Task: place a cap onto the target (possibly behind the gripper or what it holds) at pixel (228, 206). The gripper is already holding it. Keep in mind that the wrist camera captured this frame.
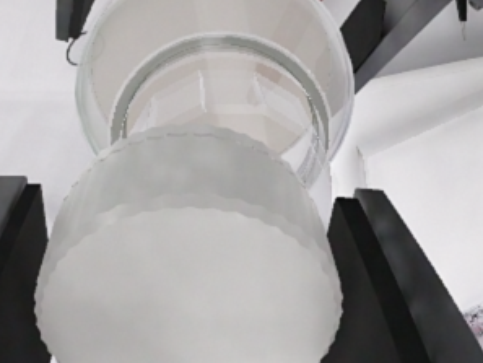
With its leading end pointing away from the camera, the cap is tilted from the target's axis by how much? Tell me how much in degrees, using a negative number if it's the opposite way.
-1
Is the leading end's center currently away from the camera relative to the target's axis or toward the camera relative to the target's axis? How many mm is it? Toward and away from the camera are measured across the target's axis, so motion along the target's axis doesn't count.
4.1 mm away
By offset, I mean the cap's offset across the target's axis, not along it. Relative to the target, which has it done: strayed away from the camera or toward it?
away
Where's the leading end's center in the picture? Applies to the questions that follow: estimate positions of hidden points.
(188, 241)
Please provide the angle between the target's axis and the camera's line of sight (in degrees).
33
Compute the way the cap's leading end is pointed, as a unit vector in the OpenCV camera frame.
[-0.01, -0.65, 0.76]
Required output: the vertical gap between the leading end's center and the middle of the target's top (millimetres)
2.6
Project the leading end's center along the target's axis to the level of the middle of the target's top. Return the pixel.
(188, 231)
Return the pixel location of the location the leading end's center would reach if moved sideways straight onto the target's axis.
(229, 216)
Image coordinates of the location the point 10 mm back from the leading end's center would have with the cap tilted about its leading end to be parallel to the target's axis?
(188, 285)
